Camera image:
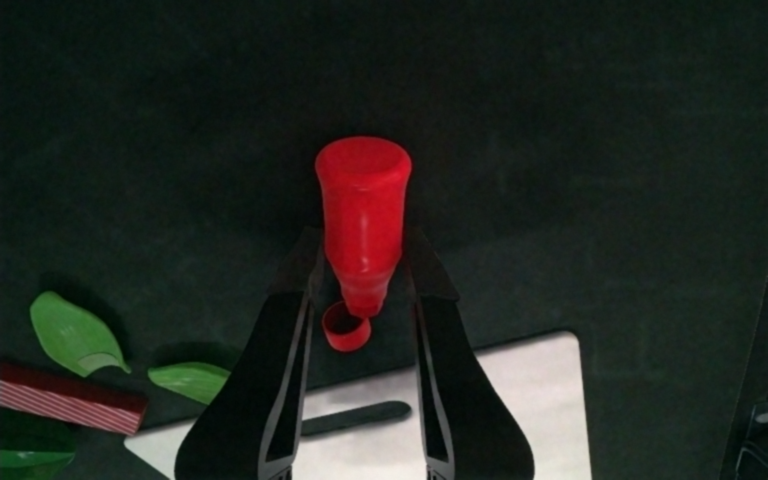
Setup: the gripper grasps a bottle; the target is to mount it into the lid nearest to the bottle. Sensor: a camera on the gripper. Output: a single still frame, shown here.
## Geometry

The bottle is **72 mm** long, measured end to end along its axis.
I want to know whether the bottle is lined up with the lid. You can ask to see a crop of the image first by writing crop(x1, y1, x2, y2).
crop(280, 170, 450, 340)
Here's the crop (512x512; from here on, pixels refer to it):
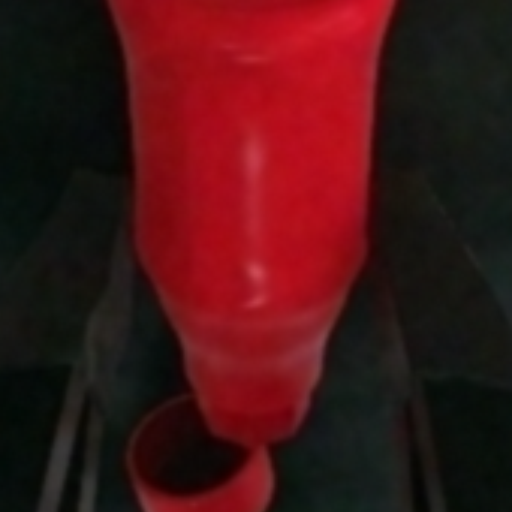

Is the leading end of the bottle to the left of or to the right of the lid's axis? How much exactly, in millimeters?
10 mm right

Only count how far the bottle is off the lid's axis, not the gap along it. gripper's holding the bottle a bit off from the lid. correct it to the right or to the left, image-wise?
to the left

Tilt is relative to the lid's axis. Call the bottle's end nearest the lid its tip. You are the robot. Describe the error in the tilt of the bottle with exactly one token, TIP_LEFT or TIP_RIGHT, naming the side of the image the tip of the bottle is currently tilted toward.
TIP_LEFT
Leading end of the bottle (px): [253, 404]
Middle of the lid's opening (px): [193, 444]
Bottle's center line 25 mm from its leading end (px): [253, 277]
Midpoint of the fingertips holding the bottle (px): [251, 179]
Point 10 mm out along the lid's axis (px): [179, 401]
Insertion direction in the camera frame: [0.14, 0.75, 0.65]
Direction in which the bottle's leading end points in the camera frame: [-0.03, 0.76, 0.65]
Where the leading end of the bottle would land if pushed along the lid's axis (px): [262, 435]
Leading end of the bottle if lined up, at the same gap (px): [183, 413]
